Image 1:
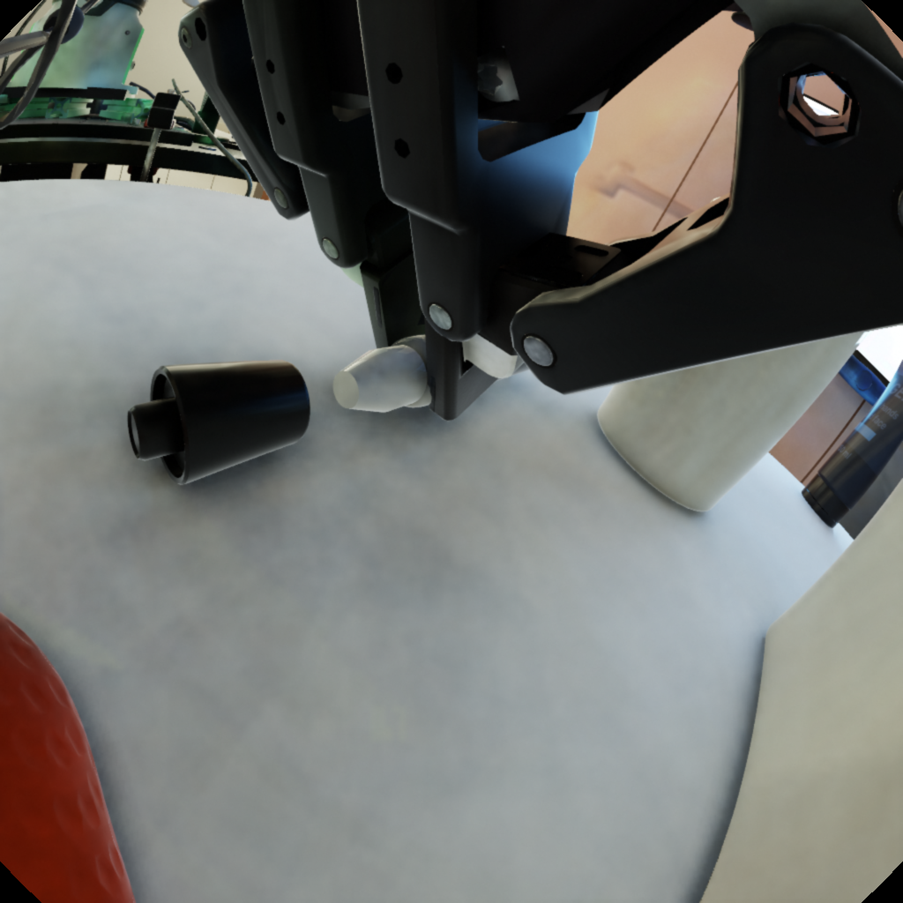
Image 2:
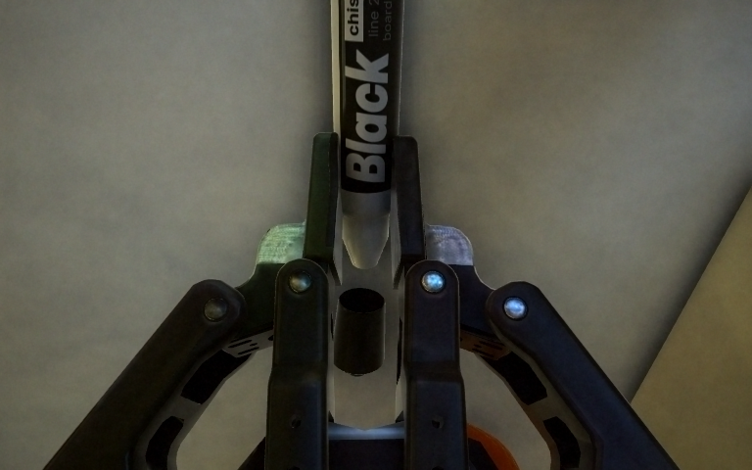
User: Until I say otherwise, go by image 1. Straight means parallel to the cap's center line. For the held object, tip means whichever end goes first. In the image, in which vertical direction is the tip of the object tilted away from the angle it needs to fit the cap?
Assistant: Down
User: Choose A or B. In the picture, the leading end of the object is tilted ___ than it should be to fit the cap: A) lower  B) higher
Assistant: A
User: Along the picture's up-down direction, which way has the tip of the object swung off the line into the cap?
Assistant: Downward
